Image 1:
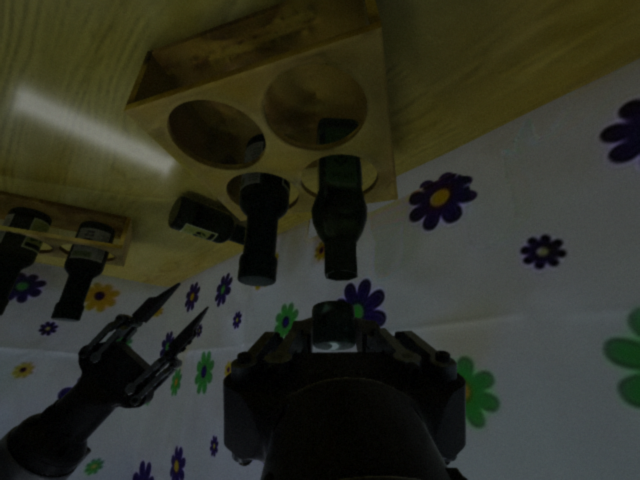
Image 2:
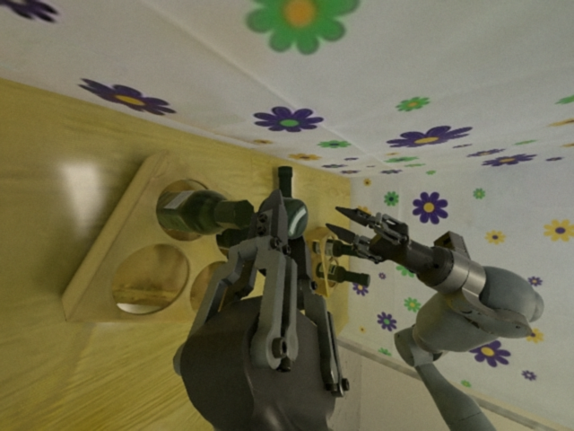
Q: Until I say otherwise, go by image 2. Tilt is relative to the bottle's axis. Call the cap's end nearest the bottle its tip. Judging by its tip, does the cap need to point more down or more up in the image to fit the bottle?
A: down

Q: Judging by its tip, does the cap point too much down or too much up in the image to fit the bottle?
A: up

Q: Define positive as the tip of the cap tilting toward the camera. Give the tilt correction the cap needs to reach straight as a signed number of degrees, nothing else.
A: 4

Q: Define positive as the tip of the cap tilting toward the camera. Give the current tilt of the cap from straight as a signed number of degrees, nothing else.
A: -4

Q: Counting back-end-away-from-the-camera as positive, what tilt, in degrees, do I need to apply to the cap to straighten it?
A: 4 degrees

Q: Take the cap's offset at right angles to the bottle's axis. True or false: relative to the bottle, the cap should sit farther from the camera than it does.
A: False

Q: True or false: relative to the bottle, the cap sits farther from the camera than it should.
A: True
